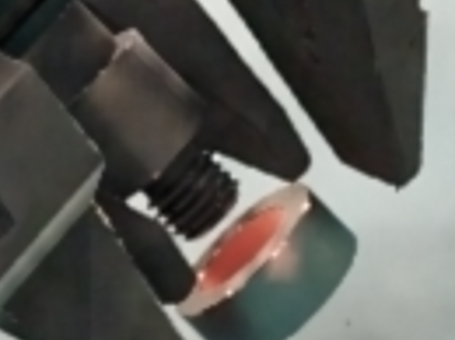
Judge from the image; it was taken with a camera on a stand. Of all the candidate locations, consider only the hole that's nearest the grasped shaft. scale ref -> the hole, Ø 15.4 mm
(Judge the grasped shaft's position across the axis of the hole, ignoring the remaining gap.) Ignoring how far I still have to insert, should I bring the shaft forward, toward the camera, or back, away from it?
I should bring it forward.
